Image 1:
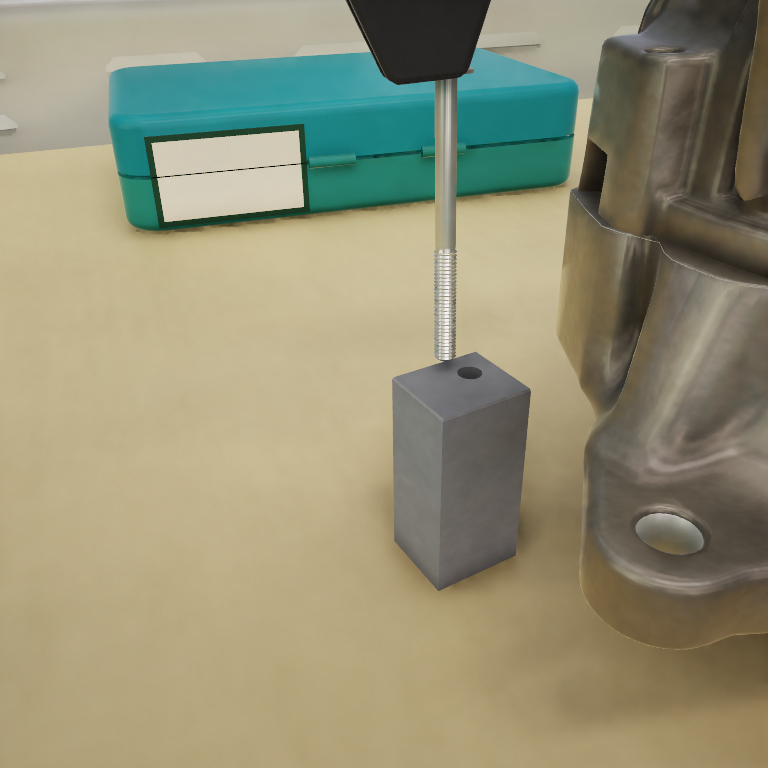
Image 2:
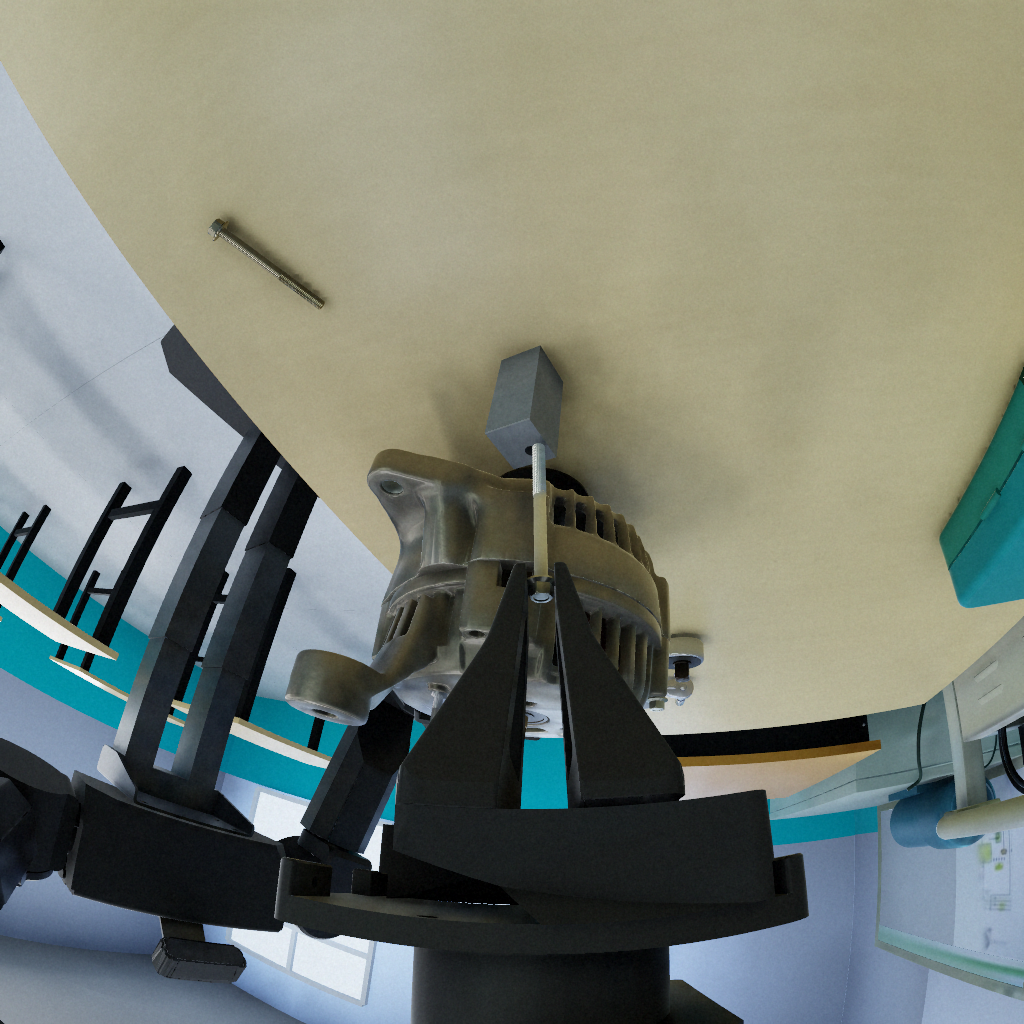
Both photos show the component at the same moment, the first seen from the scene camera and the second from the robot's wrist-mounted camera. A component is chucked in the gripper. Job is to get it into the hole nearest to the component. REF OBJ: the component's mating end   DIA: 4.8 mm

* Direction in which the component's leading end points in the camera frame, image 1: [0.03, 0.91, 0.42]
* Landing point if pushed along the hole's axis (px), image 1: x=444, y=367
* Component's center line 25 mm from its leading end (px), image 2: x=539, y=497
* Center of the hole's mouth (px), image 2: x=531, y=450
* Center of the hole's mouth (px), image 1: x=469, y=372
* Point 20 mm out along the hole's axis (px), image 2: x=526, y=490
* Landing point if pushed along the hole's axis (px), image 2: x=539, y=442
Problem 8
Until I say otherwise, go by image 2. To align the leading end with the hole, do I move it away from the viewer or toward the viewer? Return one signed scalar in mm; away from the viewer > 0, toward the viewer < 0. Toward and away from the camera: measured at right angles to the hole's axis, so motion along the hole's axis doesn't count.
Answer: 5
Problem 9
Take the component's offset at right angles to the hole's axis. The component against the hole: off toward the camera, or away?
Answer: toward the camera
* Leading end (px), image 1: x=445, y=358
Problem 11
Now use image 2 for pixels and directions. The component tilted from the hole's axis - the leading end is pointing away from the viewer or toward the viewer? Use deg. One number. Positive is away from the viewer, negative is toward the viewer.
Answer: 1
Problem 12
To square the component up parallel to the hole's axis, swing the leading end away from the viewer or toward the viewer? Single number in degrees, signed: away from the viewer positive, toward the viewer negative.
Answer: -1
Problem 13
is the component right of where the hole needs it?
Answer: yes
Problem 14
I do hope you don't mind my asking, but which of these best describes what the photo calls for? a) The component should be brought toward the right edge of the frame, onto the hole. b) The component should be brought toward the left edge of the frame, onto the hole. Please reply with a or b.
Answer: b
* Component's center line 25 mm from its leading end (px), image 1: x=445, y=247
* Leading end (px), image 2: x=538, y=446
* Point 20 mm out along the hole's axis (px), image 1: x=473, y=288
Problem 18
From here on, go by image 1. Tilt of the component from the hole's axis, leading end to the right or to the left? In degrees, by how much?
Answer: 1° right
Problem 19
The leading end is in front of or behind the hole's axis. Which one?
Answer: Behind
